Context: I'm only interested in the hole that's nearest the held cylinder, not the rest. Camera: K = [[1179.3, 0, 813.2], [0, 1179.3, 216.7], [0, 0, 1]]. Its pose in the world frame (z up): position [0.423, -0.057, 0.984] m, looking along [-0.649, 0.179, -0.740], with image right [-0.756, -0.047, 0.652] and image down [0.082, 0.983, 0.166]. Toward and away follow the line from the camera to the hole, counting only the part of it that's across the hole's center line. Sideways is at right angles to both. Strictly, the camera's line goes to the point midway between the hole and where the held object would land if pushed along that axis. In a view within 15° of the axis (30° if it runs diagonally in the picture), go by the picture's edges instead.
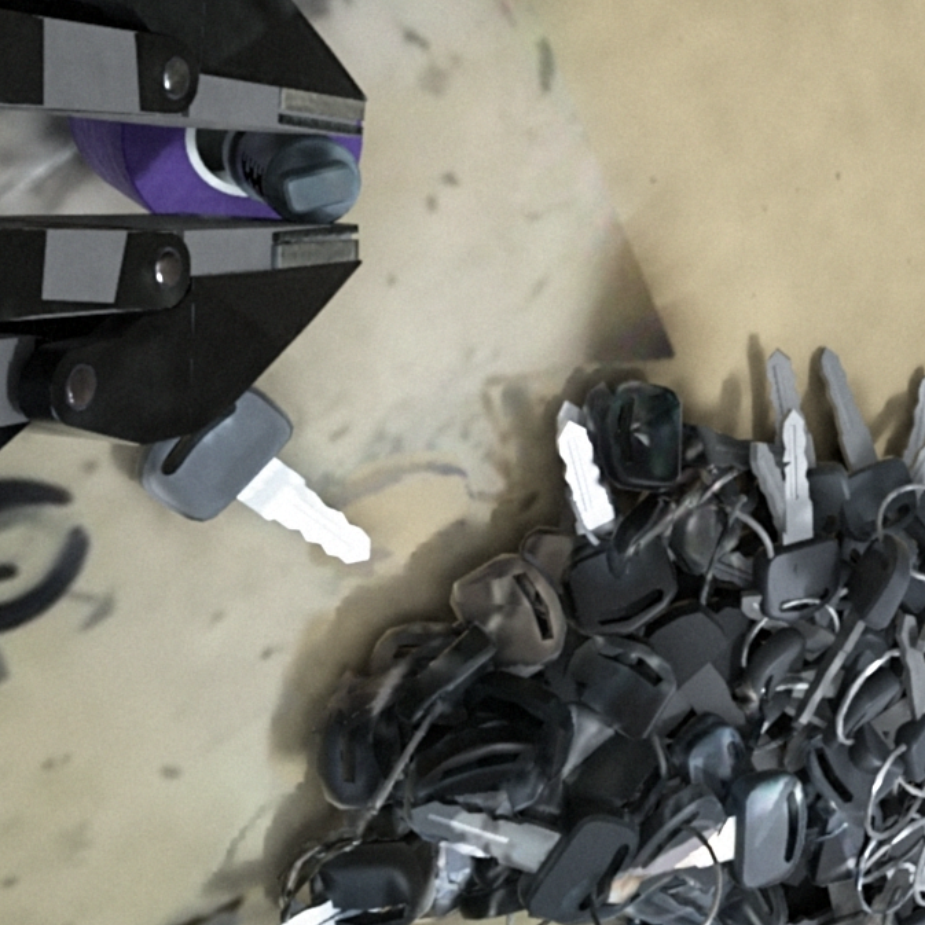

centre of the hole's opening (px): (250, 138)
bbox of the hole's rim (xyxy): [194, 87, 303, 188]
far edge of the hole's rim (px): (299, 157)
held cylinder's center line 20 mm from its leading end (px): (304, 175)
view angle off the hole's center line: 17°
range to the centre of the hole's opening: 19.9 cm
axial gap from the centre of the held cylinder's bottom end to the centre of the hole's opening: 3 mm
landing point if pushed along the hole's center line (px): (269, 150)
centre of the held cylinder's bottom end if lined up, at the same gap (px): (256, 140)
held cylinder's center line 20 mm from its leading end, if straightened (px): (320, 170)
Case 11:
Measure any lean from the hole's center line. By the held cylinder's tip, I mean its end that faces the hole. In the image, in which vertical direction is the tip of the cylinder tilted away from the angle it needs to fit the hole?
Up
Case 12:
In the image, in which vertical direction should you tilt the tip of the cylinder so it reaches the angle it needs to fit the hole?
Down
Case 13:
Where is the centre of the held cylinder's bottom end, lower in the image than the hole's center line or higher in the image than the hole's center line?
lower
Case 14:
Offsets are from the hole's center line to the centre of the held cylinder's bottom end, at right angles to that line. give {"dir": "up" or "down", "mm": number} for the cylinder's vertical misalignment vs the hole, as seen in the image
{"dir": "down", "mm": 1}
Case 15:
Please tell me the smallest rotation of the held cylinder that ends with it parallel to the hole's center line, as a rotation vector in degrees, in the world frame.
[1, -6, 0]
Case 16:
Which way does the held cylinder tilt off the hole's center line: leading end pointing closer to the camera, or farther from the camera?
farther
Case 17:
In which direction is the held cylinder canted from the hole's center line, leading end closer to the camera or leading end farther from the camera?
farther
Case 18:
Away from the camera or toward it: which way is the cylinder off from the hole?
away
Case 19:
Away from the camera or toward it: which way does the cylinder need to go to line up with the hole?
toward
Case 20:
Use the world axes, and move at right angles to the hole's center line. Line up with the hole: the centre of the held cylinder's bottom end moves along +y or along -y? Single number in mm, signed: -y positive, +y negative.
2
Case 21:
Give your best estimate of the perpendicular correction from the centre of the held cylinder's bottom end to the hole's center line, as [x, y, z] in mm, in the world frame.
[2.6, -2.0, 0.0]
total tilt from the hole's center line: 6°
